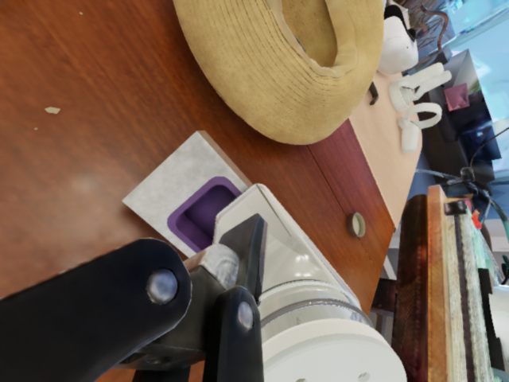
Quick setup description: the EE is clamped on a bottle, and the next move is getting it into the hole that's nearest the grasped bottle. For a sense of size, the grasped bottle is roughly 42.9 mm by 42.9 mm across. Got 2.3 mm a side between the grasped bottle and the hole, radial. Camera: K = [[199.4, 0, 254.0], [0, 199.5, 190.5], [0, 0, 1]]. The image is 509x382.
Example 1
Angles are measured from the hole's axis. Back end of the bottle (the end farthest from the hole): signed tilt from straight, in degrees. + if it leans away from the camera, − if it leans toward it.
-2°
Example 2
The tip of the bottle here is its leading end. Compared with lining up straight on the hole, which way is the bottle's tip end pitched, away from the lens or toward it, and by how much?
Away from the lens, 2°
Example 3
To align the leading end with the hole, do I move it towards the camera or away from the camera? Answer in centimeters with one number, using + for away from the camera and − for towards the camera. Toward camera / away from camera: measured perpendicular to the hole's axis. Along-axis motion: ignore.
0.56
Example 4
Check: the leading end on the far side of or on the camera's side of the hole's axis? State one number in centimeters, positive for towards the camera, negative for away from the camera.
0.56
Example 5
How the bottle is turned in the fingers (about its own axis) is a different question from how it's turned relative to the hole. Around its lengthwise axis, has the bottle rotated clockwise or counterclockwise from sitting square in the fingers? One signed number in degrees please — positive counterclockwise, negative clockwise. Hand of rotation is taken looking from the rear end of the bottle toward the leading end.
0
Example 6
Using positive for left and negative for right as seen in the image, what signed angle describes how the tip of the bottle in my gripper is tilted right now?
3°
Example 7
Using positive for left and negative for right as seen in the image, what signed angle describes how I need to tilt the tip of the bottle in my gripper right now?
-3°
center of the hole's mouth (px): (218, 224)
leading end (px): (254, 219)
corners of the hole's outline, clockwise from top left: (170, 222), (220, 179), (264, 226), (217, 264)
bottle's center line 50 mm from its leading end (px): (269, 261)
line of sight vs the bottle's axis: 24°
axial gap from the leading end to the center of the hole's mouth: 0.31 cm
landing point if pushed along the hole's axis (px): (253, 217)
